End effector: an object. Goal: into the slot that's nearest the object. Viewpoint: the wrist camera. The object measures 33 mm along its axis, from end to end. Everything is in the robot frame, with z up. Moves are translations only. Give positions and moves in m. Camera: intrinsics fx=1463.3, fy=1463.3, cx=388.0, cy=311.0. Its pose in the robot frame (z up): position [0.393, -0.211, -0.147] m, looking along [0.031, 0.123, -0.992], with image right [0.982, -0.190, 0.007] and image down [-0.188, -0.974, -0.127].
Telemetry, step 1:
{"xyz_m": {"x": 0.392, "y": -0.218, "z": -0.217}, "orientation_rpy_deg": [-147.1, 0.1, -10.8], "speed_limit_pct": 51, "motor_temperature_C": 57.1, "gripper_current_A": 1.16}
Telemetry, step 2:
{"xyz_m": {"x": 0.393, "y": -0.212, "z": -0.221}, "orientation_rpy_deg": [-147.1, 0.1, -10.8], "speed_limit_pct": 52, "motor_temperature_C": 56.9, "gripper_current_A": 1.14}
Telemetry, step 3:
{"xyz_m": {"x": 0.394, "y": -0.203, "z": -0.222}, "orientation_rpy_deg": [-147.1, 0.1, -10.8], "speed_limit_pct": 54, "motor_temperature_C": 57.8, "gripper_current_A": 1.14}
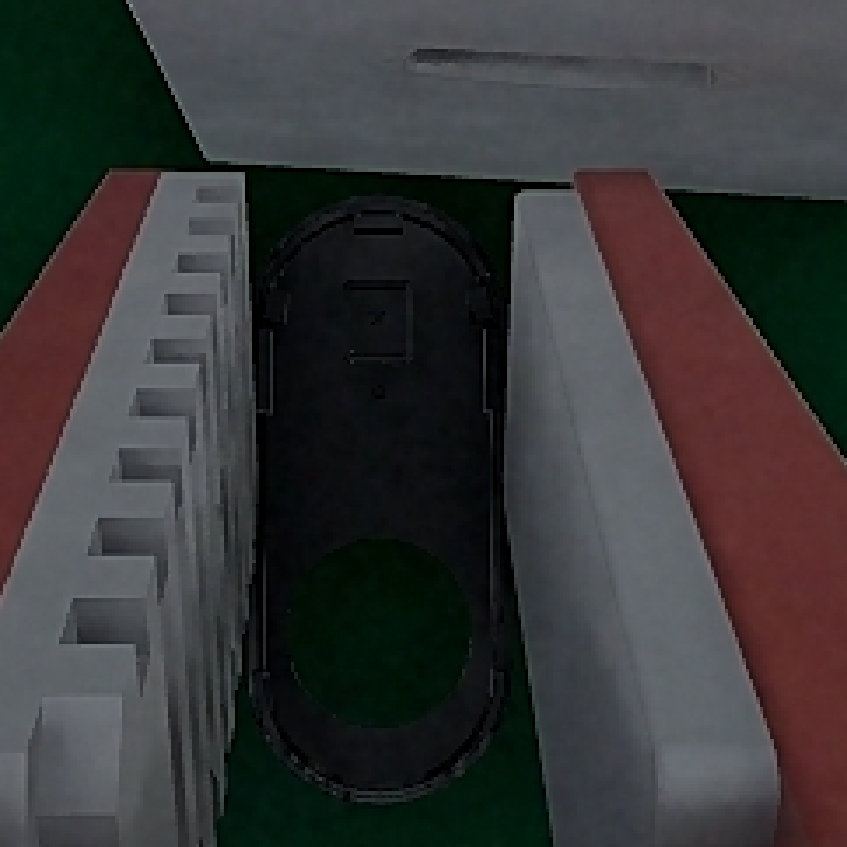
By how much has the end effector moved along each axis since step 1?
{"x": 0.002, "y": 0.015, "z": -0.005}
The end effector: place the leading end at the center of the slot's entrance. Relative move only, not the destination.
{"x": 0.010, "y": 0.003, "z": 0.008}
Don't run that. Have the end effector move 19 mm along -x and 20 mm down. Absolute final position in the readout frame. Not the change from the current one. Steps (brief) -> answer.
Now at {"x": 0.394, "y": -0.203, "z": -0.222}
Move by {"x": -0.019, "y": 0.000, "z": -0.020}
x: 0.394 - 0.019 = 0.375
y: -0.203 + 0.000 = -0.203
z: -0.222 - 0.020 = -0.242
Answer: {"x": 0.375, "y": -0.203, "z": -0.242}
